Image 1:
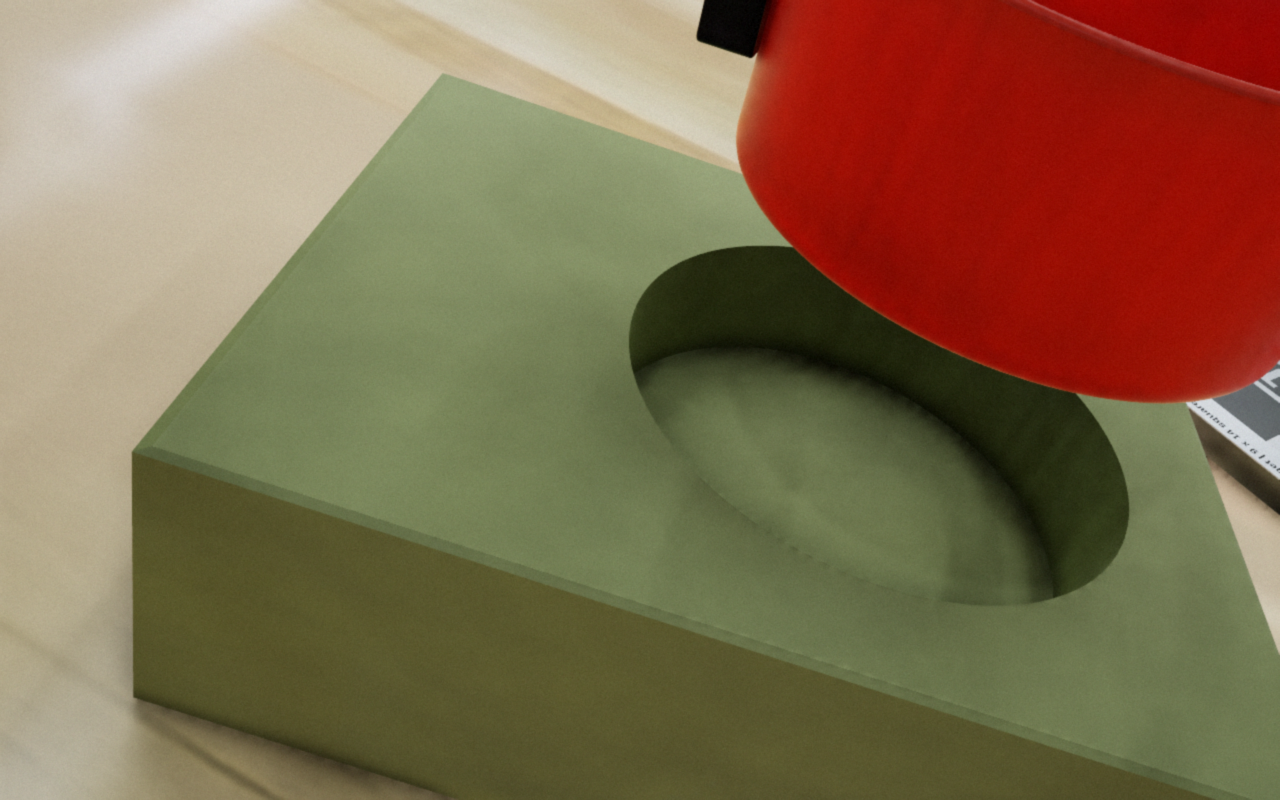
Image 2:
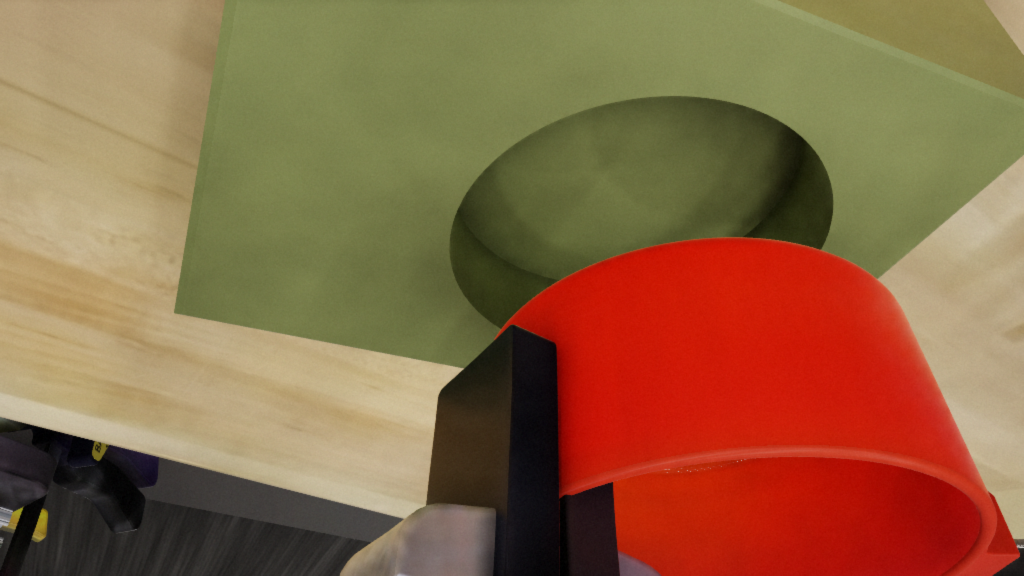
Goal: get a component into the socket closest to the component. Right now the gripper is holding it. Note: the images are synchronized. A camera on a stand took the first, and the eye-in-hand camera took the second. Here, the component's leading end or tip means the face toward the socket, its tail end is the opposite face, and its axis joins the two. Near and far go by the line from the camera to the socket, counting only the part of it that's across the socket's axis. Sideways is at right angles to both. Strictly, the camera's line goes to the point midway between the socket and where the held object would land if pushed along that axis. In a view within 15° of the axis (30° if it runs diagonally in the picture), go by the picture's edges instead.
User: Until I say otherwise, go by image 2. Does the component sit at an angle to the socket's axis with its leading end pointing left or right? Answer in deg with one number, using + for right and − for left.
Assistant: +1
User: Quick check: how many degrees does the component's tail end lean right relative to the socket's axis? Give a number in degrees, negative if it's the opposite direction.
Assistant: -1
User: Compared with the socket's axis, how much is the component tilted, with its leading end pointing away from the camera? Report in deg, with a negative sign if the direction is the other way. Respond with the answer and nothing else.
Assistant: +1
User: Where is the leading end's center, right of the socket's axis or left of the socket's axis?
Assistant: right
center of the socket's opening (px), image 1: (881, 397)
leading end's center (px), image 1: (996, 228)
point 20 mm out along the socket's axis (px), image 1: (943, 281)
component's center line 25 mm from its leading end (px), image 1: (1094, 41)
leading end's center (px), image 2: (685, 368)
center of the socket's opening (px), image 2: (638, 248)
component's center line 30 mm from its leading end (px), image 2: (716, 537)
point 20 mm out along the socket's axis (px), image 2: (654, 332)
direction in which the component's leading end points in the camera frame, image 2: [-0.02, -0.77, 0.63]
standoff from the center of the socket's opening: 28.3 mm
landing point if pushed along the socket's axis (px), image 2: (659, 246)
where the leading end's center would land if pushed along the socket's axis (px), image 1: (904, 395)
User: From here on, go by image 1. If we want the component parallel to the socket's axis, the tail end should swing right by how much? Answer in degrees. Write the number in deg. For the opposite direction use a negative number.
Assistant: +1
